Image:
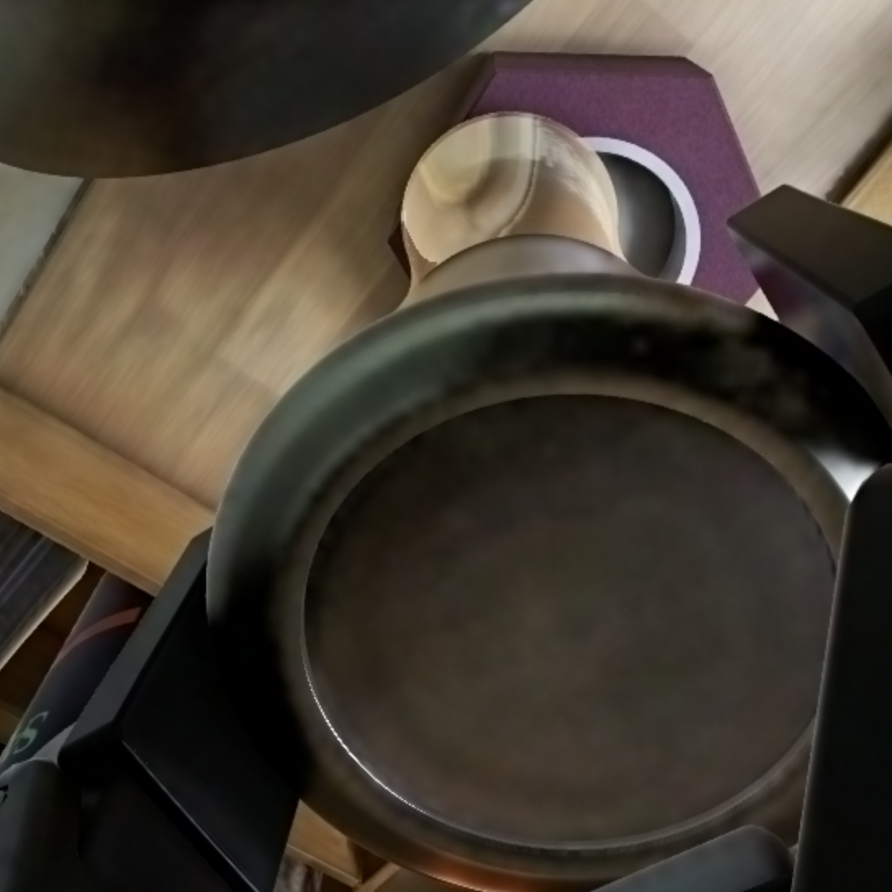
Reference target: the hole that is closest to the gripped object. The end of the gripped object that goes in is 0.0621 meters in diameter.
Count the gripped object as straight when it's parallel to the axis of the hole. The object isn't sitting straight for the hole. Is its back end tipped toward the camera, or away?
Toward
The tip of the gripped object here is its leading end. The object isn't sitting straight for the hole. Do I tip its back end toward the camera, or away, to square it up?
Away
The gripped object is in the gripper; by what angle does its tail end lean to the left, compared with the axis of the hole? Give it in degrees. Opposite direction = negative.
-1
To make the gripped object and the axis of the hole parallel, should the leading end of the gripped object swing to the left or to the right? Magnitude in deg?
1° right
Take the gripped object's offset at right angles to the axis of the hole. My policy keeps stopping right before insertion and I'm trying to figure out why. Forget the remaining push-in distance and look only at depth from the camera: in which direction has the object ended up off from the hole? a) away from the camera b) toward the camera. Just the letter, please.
b
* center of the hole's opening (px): (585, 250)
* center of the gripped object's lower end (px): (508, 221)
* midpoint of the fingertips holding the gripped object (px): (513, 427)
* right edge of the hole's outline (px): (685, 226)
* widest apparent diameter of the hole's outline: 202 px
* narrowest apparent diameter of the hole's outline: 186 px
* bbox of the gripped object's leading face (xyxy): [402, 111, 617, 323]
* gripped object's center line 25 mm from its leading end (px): (511, 240)
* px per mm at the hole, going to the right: 3.2
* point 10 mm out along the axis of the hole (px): (588, 260)
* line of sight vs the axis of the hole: 20°
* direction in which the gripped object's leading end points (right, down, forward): [0.06, -0.33, 0.94]
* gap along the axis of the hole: 20 mm
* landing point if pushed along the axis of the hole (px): (506, 201)
